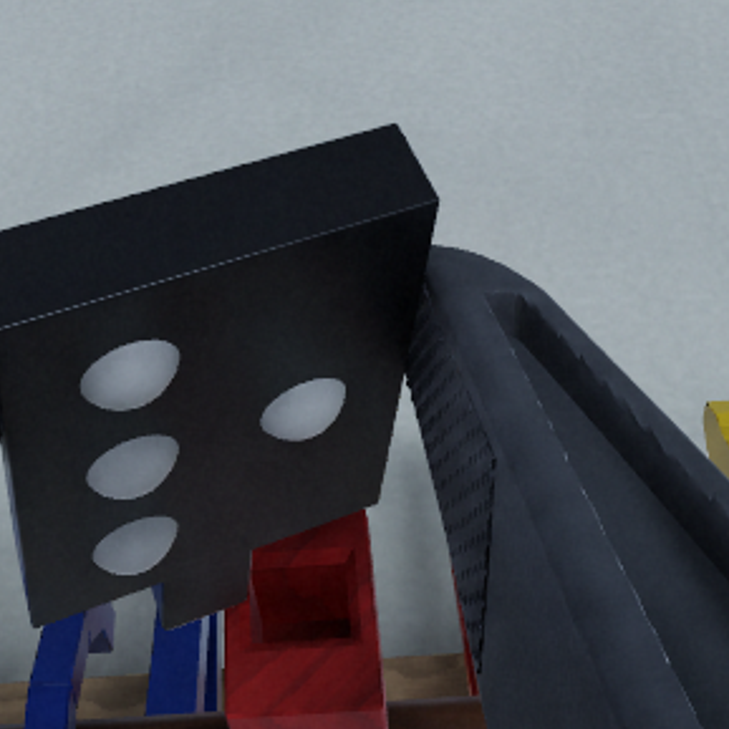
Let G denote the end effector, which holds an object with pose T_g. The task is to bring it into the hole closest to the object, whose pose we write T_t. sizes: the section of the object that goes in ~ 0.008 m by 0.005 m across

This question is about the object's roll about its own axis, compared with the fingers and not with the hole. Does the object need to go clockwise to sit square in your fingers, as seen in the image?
Yes

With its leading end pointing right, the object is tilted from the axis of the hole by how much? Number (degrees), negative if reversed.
-8

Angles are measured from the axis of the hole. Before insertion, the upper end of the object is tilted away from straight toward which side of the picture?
Right

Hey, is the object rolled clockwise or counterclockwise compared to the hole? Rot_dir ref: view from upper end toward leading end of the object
Counterclockwise

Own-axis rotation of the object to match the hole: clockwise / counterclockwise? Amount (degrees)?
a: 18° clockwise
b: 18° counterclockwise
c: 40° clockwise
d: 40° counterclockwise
a
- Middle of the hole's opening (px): x=298, y=598
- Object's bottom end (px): x=197, y=600
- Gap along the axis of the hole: 4.2 mm
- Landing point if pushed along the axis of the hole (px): x=203, y=618
